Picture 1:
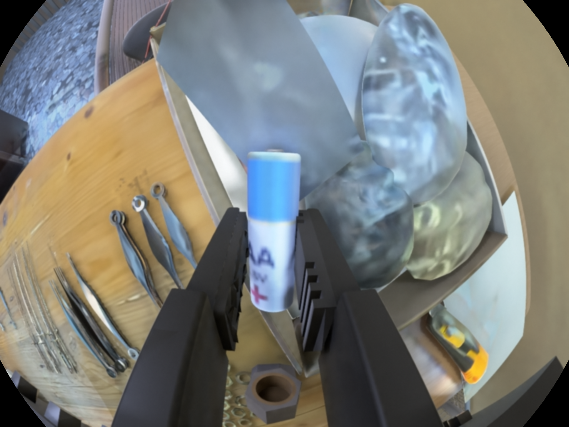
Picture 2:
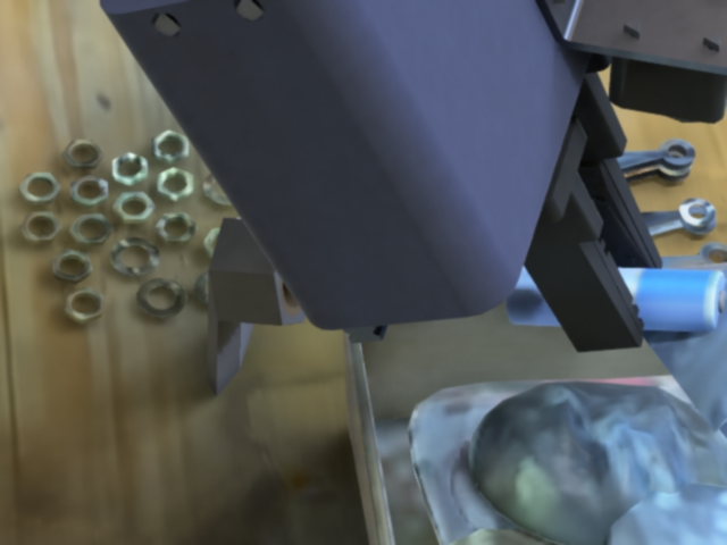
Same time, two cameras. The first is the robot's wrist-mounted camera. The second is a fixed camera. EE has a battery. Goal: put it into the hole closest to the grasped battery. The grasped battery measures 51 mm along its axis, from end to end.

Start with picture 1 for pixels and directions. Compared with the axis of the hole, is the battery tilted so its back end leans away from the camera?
no
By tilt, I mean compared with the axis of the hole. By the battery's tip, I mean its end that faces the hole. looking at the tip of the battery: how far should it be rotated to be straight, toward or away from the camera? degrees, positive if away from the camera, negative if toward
-3°
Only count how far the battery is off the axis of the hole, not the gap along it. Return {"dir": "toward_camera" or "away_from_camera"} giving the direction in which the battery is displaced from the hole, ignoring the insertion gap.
{"dir": "away_from_camera"}
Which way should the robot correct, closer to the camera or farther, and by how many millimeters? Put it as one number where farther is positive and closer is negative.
-2.3 mm
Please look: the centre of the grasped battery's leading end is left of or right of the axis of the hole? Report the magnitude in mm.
0.4 mm left
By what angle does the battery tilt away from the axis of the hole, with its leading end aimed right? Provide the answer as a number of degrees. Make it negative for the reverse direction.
0
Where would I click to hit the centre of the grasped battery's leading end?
[272, 301]
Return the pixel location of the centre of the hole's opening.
[273, 388]
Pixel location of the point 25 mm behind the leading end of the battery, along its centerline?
[272, 236]
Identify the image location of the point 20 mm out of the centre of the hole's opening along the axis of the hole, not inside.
[273, 366]
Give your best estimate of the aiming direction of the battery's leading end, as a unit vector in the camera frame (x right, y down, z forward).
[-0.03, 0.96, 0.28]
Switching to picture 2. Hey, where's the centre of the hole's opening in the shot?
[296, 273]
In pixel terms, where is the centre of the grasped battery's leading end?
[513, 294]
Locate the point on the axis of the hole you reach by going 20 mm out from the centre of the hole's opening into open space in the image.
[371, 278]
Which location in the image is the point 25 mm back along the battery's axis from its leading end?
[614, 298]
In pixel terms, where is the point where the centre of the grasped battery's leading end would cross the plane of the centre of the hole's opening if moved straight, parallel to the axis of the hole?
[298, 278]
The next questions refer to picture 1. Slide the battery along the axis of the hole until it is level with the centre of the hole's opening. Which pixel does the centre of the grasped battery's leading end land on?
[273, 384]
